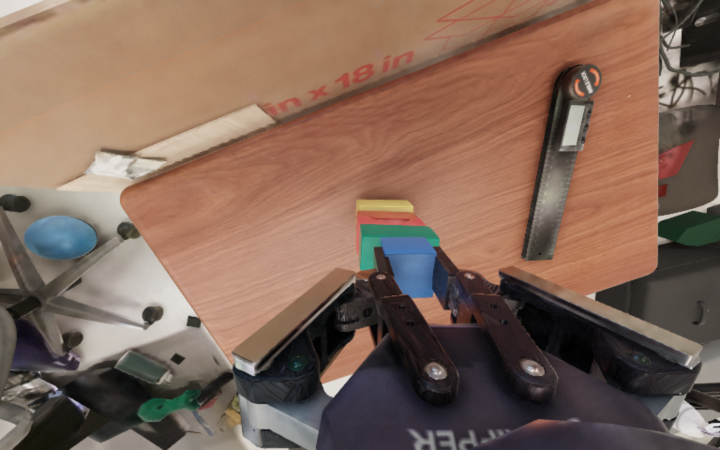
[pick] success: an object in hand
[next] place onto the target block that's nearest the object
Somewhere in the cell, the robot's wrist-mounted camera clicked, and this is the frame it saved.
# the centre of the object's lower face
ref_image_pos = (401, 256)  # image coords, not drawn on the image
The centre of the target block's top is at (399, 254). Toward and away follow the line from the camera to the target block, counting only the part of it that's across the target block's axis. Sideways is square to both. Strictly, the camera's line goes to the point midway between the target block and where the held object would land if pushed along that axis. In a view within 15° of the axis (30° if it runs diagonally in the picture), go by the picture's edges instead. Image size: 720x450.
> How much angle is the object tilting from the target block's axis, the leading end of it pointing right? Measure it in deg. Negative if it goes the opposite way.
1

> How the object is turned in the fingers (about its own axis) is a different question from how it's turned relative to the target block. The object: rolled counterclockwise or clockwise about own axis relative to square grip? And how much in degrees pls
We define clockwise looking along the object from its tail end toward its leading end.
0 degrees

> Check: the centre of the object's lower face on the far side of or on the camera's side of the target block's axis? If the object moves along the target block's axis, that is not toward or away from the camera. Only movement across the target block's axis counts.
Camera's side

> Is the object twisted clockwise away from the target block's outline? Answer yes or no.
No

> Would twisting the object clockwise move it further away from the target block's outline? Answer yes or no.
No
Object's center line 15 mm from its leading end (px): (405, 266)
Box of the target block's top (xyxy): [359, 235, 440, 272]
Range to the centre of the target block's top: 20.6 cm
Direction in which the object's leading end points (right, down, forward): [-0.03, -0.29, 0.96]
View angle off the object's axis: 26 degrees
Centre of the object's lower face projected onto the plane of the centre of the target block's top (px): (396, 245)
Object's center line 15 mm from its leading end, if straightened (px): (406, 266)
